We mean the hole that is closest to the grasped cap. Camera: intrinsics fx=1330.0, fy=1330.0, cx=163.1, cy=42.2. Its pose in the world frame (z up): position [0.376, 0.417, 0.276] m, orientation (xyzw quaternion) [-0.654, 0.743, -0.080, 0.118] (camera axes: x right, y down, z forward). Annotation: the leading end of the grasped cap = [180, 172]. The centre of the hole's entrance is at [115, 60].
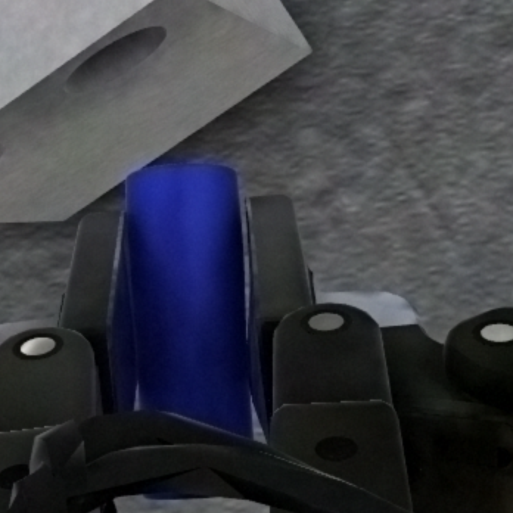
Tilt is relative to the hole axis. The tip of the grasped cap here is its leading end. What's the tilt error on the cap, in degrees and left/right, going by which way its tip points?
27° right
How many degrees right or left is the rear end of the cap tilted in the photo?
27° left.
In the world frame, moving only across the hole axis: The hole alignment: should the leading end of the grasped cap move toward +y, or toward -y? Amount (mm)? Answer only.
-y, 0.3 mm
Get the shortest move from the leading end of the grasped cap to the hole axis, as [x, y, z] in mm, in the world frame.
[0.1, -0.3, -0.2]
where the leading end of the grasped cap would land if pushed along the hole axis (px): [113, 61]
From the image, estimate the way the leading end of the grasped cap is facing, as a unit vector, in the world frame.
[1.00, -0.06, 0.00]
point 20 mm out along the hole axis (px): [182, 171]
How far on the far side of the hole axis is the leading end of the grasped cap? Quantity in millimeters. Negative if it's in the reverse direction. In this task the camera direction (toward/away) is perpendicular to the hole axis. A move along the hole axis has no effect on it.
-0.2
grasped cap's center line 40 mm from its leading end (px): [198, 455]
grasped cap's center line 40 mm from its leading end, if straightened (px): [326, 414]
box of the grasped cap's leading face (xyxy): [124, 161, 237, 182]
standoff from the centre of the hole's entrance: 20.0 mm
